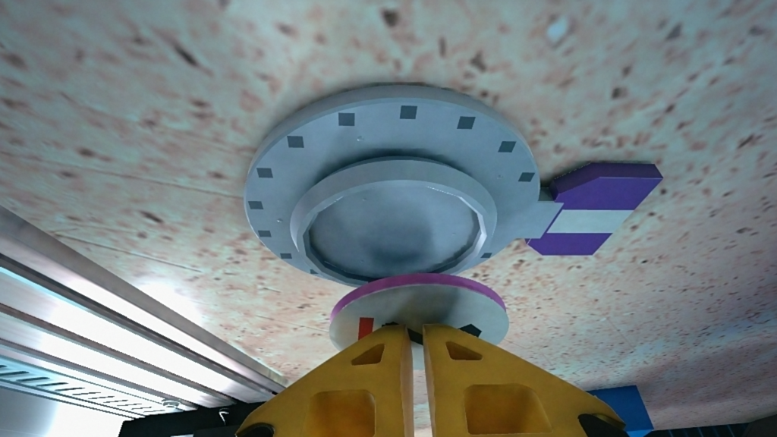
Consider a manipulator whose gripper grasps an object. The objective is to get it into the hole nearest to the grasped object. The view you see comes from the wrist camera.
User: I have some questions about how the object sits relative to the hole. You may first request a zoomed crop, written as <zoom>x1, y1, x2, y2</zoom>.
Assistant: <zoom>260, 117, 580, 437</zoom>
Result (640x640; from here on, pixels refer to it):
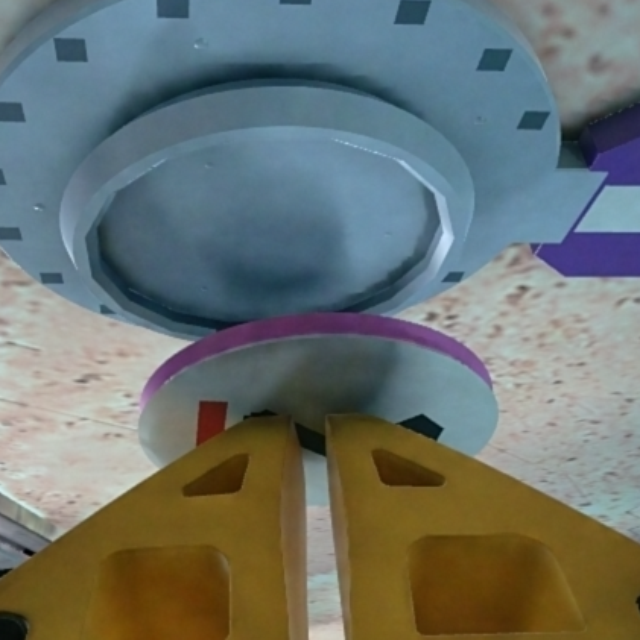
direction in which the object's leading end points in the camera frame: [-0.02, -0.73, 0.68]
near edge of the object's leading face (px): [309, 309]
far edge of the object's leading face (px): [318, 481]

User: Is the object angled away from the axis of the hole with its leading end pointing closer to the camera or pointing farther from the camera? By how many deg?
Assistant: farther, 6 deg

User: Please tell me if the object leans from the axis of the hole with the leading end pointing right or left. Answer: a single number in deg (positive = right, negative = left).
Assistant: 1

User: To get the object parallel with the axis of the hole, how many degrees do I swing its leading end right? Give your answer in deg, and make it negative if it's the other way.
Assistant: -1
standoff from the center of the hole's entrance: 16 mm
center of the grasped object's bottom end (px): [314, 409]

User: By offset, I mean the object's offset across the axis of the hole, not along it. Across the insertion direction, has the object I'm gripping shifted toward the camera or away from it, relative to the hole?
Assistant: It has shifted away from the camera.
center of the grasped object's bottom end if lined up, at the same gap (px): [279, 384]
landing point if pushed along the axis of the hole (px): [302, 288]
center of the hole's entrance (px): [269, 257]
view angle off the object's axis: 62 deg
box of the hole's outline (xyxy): [92, 140, 448, 339]

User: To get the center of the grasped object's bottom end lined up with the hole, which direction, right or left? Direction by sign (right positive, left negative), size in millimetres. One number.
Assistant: -4

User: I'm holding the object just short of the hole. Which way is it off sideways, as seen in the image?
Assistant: Right.
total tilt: 6 deg
